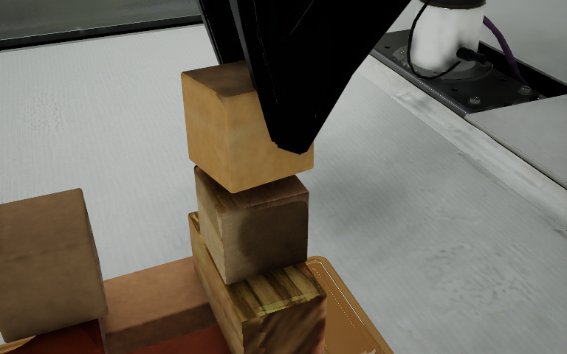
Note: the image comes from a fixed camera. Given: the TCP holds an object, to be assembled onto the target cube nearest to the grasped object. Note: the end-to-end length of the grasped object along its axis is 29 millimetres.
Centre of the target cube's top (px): (249, 177)
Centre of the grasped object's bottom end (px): (250, 164)
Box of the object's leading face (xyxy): [187, 139, 315, 195]
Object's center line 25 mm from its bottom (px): (246, 87)
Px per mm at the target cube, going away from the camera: 1.7
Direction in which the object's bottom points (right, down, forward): [0.02, 0.89, 0.45]
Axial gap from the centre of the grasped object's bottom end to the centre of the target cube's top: 4.7 mm
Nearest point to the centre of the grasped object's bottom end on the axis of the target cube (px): (248, 164)
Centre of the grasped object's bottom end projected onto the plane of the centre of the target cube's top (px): (250, 177)
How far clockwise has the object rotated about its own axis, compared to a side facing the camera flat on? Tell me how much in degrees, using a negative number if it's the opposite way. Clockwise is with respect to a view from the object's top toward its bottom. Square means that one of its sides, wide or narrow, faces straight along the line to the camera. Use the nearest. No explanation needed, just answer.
-29
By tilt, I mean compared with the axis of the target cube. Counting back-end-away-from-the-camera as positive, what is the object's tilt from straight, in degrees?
7 degrees
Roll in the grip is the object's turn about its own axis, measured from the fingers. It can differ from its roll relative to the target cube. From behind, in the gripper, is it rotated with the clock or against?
against
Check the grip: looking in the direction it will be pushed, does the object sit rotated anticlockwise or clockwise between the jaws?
It sits rotated anticlockwise between the jaws.
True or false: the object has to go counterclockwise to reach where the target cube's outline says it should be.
False.
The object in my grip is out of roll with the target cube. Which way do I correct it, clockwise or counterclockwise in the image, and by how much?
Clockwise, by 10°.
